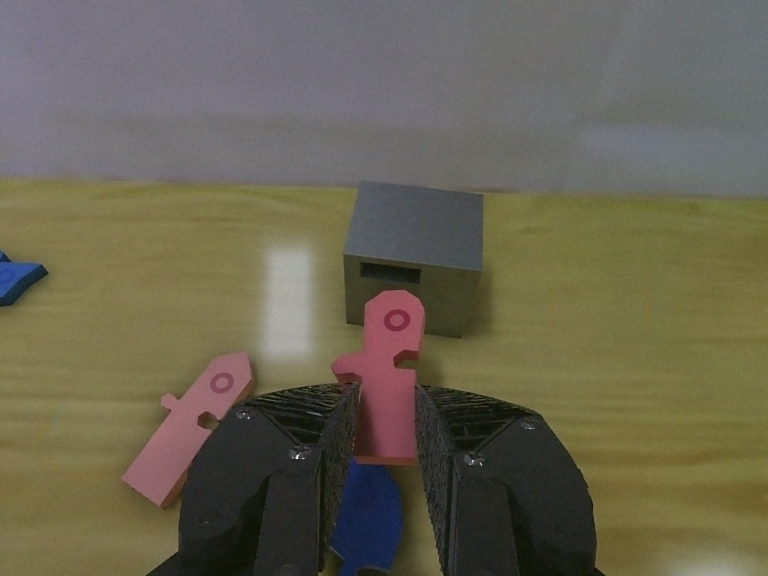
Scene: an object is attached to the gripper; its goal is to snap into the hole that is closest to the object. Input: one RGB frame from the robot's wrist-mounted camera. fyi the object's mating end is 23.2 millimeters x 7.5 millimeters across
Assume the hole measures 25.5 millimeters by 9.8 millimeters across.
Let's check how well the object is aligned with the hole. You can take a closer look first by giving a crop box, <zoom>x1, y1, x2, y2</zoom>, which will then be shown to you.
<zoom>230, 190, 540, 500</zoom>
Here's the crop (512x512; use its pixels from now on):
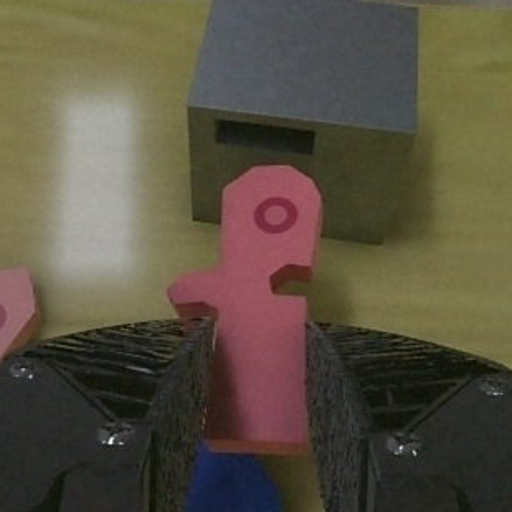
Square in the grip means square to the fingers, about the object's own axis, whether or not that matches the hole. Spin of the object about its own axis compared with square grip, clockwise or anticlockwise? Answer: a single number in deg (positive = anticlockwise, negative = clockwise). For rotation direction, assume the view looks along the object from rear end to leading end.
+8
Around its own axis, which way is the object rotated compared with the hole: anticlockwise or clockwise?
Anticlockwise
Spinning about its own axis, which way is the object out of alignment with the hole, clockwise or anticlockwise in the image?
It's out anticlockwise.
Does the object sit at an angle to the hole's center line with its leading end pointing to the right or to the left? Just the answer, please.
Left
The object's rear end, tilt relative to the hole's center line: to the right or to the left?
Right
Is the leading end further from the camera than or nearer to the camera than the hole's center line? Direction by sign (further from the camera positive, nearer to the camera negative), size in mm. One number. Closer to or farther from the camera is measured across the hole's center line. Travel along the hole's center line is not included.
-3.1
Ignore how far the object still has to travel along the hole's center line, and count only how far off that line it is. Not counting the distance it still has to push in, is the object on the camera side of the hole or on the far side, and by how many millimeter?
On the camera side, 3.1 mm.
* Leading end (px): (274, 174)
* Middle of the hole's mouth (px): (264, 137)
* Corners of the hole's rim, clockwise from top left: (214, 118), (315, 131), (312, 155), (214, 143)
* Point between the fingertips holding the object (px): (258, 344)
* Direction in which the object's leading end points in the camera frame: [0.07, -0.79, 0.60]
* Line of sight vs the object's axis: 54°
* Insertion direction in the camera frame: [0.13, -0.78, 0.61]
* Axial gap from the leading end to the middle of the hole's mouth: 13.4 mm
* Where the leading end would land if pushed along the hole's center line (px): (280, 131)
